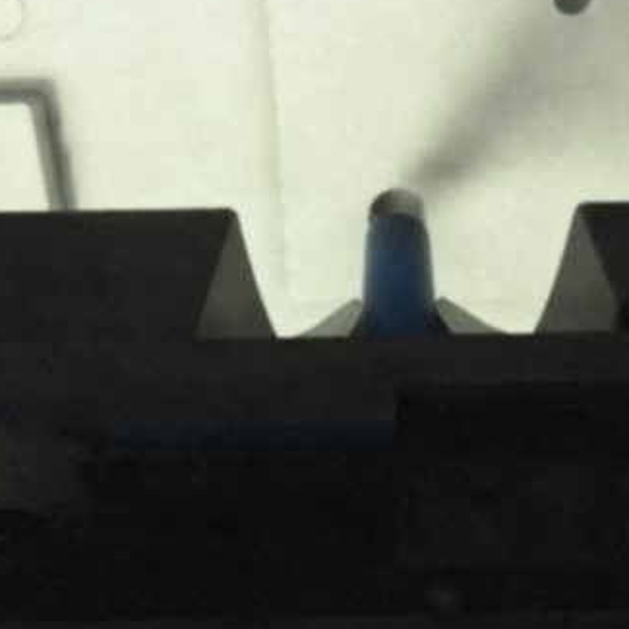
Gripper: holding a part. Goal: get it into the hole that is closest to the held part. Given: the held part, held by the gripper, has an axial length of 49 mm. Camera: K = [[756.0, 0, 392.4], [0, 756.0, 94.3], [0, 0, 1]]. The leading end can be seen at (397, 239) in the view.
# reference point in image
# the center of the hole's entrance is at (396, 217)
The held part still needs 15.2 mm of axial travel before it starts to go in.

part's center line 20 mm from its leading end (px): (398, 286)
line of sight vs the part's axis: 31°
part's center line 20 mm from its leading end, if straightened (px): (398, 284)
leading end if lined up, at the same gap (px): (397, 246)
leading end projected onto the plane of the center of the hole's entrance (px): (396, 211)
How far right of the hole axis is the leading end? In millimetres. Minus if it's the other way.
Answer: 0
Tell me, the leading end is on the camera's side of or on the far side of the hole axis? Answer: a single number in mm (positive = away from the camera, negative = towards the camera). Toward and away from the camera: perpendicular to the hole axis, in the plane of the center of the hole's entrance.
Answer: -2
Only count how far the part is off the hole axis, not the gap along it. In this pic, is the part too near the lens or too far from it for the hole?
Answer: Too near
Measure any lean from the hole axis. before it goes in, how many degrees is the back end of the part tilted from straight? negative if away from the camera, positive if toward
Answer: -2°
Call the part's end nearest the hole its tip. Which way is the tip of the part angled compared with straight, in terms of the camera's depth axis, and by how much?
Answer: Toward the camera, 2°
